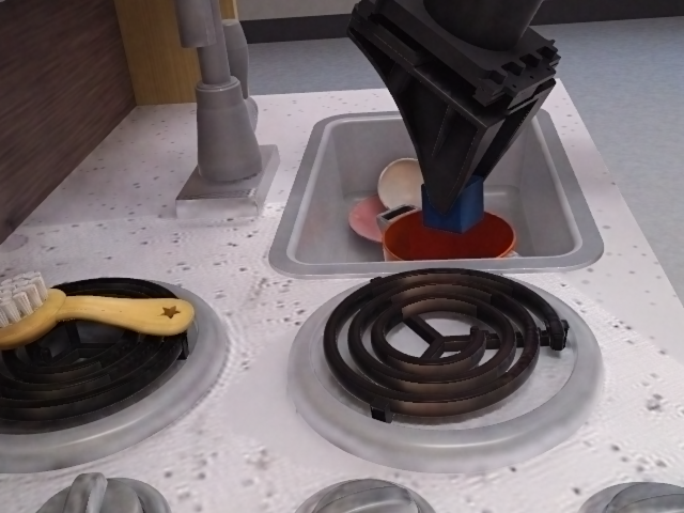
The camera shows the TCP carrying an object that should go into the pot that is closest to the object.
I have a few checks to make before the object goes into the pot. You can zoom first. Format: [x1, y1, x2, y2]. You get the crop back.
[290, 100, 550, 360]
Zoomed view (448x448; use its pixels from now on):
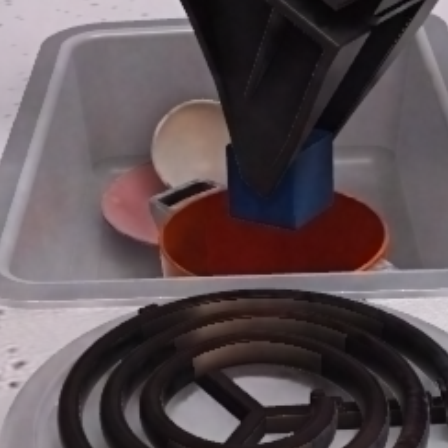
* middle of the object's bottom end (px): (281, 211)
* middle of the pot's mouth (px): (272, 232)
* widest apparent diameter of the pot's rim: 221 px
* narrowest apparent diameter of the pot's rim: 103 px
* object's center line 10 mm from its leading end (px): (280, 185)
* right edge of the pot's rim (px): (384, 230)
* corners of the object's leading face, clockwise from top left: (227, 218), (268, 191), (335, 204), (295, 233)
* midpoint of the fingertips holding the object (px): (274, 174)
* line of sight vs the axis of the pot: 62.1 degrees
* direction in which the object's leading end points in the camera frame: [0.09, 0.90, 0.43]
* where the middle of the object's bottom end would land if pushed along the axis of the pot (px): (282, 238)
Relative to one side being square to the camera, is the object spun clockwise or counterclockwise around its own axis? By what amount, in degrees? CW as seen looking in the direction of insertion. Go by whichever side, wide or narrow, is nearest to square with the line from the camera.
clockwise, 31.7 degrees
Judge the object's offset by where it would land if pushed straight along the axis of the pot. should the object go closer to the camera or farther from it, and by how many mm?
farther from the camera, 4.8 mm
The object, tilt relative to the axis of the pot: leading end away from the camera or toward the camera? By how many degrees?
toward, 3.8 degrees
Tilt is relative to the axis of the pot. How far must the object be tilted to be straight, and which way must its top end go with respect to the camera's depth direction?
3.8 degrees, top end toward the camera
